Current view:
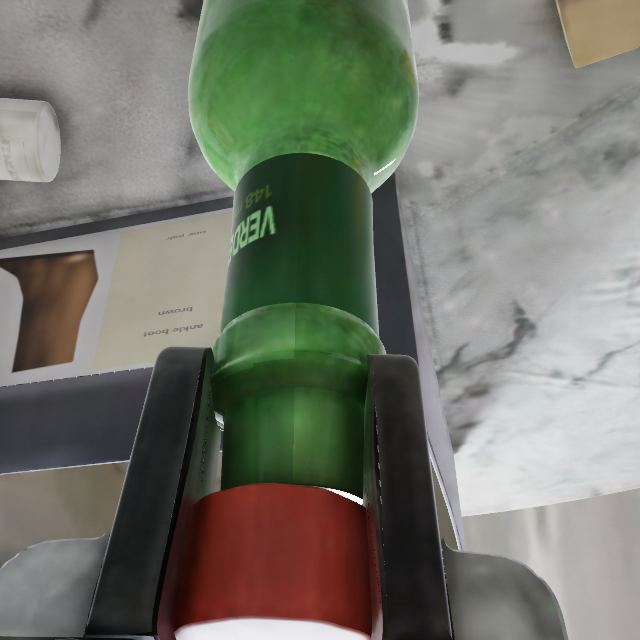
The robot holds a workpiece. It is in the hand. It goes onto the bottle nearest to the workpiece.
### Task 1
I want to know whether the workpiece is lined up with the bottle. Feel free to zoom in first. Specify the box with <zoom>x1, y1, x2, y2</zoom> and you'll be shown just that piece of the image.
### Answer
<zoom>50, 270, 420, 640</zoom>
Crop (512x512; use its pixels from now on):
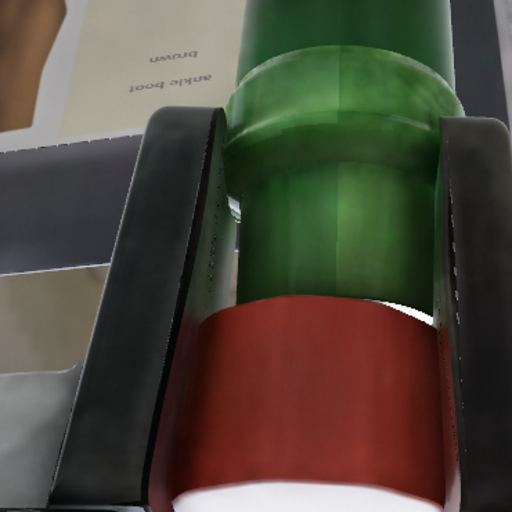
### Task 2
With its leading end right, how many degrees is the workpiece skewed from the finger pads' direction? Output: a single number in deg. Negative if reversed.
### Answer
0
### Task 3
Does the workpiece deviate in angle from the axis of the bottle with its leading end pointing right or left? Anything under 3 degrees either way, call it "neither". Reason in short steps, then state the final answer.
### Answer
Leading end at (318, 350)
10 mm back along its center line: (312, 465)
If it were straight, that would be at (314, 468)
The difference has a component of 1.5 px left
At about 11.83 px/mm, that's 1.5 / 11.83 = 0.1 mm
Its rear end leans asin(0.1 / 10) = 1° that way, so its leading end points right
Final answer: neither
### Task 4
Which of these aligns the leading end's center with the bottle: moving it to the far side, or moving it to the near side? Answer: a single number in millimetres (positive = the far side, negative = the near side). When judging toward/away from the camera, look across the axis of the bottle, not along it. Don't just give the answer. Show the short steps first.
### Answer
Leading end at (318, 350), bottle at (340, 335)
Gap along the axis ≈ 2.4 mm
Pushed straight on, it lands at (320, 324)
Its miss has a component of 10.6 px to the near side
Scale that way ≈ 3.51 px/mm
Offset = 10.6 / 3.51 = 3.0 mm
Final answer: +3.0
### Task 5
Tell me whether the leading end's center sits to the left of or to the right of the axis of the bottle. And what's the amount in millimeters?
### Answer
2.0 mm left
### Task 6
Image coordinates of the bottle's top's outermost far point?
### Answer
(338, 367)
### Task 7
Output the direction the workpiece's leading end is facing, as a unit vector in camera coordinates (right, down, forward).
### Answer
[0.01, -0.76, 0.65]
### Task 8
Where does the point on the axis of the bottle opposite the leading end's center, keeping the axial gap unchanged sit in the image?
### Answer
(339, 361)
